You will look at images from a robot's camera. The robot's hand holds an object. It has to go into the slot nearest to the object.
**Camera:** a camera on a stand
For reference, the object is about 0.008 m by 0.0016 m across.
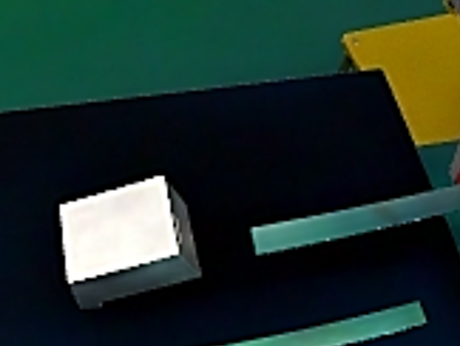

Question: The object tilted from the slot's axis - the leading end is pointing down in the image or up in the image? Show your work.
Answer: Leading end at (253, 241)
50 mm back along its center line: (407, 209)
If it were straight, that would be at (420, 188)
The difference has a component of 18.0 px down in the image
At about 3.3 px/mm, that's 18.0 / 3.3 = 5.5 mm
Its back end leans asin(5.5 / 50) = 6° that way, so its leading end points up in the image
Answer: Up
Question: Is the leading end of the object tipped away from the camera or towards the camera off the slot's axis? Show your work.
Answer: If it were straight, the object would be seen about 84° from end-on
It's seen about 104° from end-on
Its back end leans 104 - 84 = 20° away from the camera, so its leading end points towards the camera
Answer: Towards
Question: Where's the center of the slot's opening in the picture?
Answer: (177, 229)
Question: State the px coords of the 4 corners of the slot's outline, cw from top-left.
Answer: (173, 213), (176, 216), (182, 245), (179, 242)
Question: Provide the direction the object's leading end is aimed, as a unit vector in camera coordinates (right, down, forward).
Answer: [-0.93, 0.10, -0.35]
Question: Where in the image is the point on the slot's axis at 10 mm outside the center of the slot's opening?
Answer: (211, 219)
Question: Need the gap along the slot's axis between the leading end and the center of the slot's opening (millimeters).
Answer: 18.8 mm
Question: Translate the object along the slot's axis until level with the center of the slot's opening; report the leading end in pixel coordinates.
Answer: (191, 259)
